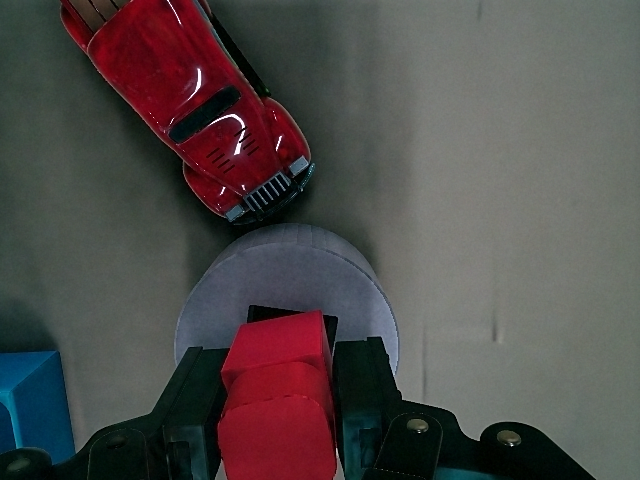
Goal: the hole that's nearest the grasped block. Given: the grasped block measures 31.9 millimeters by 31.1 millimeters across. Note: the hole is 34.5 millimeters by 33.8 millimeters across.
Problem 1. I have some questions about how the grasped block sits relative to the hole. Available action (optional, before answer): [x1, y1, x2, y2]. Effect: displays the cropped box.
[160, 200, 440, 480]
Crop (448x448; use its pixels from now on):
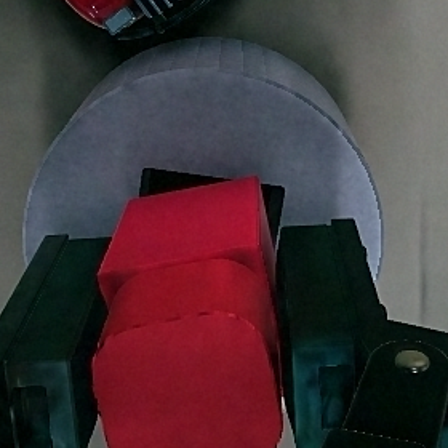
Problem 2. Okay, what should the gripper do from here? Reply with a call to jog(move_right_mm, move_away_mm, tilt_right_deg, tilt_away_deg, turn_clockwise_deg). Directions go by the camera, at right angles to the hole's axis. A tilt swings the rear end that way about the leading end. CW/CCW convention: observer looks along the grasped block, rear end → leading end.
jog(-0.6, -0.2, 1, 1, 20)
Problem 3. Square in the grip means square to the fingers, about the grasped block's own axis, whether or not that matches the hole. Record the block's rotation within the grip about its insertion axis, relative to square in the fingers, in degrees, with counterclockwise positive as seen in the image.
+8°
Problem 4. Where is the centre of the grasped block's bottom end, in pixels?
(206, 250)
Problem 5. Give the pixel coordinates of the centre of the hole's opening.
(204, 245)
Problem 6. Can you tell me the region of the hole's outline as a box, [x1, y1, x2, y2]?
[124, 167, 285, 319]
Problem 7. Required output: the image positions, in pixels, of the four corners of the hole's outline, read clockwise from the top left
(142, 167), (285, 186), (263, 319), (124, 301)
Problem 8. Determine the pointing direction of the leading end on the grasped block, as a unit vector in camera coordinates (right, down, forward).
[-0.01, -0.18, 0.98]
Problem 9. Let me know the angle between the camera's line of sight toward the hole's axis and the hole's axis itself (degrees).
25
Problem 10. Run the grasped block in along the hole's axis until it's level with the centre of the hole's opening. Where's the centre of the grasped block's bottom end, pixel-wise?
(206, 246)
